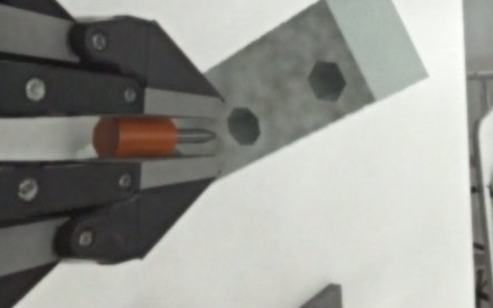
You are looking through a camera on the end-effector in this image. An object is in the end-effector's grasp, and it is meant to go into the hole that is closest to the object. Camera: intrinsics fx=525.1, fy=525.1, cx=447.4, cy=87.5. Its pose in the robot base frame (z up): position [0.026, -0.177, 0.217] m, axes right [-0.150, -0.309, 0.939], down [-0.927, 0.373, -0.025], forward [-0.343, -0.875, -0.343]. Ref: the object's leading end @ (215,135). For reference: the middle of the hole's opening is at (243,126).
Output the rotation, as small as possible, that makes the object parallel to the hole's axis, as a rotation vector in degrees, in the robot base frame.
[5, -1, 15]
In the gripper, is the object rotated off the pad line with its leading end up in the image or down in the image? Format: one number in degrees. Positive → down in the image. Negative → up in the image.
0
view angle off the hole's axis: 43°
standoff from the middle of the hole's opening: 4 mm
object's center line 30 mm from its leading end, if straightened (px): (138,163)
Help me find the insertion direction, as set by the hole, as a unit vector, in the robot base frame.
[-0.19, -0.98, 0.00]
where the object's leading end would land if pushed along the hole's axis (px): (223,132)
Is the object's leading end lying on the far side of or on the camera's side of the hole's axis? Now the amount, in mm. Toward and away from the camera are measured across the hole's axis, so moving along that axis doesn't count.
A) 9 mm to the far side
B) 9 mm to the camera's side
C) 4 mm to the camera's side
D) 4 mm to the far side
A
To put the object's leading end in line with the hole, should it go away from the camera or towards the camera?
towards
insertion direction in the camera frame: [0.33, -0.19, 0.92]
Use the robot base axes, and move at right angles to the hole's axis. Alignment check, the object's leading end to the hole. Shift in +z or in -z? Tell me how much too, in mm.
+z, 9 mm
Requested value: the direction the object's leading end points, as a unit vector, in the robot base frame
[-0.44, -0.89, 0.10]
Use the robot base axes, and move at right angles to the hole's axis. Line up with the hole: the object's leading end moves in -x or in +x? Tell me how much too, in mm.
+x, 2 mm
